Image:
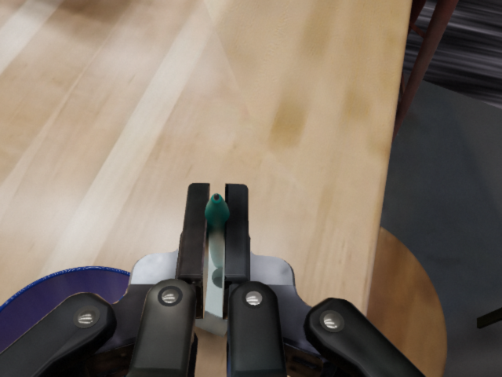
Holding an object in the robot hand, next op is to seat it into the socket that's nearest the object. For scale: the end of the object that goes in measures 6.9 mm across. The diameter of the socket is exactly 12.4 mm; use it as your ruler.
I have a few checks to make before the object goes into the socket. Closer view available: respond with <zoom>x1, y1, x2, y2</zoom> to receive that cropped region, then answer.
<zoom>170, 210, 270, 310</zoom>
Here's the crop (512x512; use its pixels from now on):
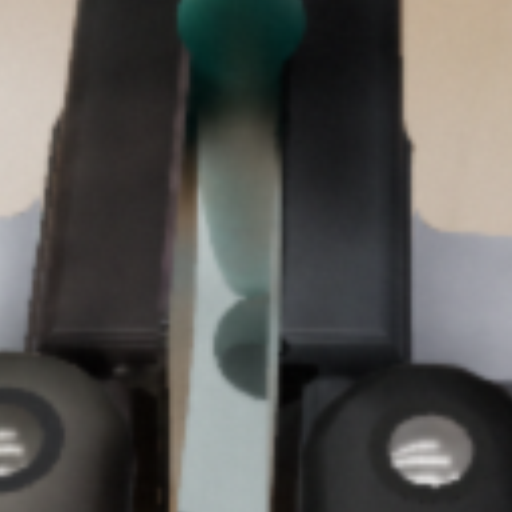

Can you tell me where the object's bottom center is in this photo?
(250, 271)

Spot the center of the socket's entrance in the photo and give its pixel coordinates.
(269, 346)

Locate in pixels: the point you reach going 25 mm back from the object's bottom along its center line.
(249, 241)

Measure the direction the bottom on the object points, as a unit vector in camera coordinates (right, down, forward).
[-0.06, 0.28, 0.96]

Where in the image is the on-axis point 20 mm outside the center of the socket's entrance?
(292, 279)

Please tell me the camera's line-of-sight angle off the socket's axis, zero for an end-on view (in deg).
21

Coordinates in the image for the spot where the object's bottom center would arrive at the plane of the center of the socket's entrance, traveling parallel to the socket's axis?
(241, 300)

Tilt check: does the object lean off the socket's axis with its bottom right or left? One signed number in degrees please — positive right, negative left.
2

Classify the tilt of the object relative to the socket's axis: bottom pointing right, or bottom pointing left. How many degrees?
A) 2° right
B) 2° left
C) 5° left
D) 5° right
A

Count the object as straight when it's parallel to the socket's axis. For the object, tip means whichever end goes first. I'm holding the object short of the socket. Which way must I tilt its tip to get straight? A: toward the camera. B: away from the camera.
A

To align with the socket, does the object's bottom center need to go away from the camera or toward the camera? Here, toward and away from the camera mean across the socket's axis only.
toward

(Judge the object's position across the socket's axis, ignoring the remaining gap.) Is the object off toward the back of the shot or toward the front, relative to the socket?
Toward the back

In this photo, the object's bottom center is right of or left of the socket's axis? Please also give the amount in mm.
4.5 mm left

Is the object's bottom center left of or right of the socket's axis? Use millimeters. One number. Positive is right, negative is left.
-4.5
